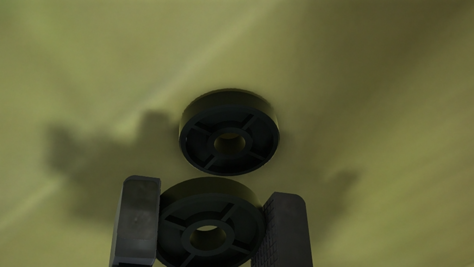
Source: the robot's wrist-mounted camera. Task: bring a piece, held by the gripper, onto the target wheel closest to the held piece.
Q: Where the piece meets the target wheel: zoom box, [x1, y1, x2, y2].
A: [80, 7, 340, 267]
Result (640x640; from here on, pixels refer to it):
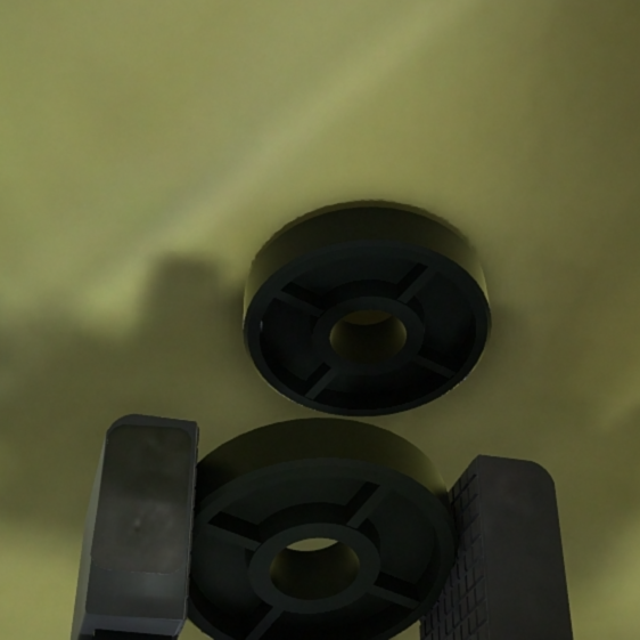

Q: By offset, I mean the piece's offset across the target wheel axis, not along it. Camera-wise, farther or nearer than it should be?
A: Farther

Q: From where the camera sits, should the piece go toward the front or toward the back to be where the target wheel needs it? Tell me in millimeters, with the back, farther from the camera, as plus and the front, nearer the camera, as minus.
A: -2.2 mm

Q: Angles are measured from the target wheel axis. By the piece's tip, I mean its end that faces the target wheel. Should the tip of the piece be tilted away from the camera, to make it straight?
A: No

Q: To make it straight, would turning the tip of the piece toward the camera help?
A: Yes

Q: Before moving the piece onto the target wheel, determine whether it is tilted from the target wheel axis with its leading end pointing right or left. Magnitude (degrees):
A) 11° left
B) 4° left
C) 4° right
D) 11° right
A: B

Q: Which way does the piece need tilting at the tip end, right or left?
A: Right
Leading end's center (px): (309, 520)
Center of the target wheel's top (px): (368, 337)
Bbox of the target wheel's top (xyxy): [244, 243, 491, 418]
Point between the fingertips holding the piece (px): (316, 502)
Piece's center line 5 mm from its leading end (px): (313, 560)
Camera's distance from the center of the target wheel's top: 12.9 cm
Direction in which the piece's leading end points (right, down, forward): [-0.12, -0.59, 0.80]
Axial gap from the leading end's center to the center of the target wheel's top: 22.1 mm
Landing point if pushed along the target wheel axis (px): (306, 354)
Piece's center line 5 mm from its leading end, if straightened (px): (310, 565)
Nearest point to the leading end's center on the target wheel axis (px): (380, 503)
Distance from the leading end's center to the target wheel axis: 7.1 mm
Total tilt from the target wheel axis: 8°
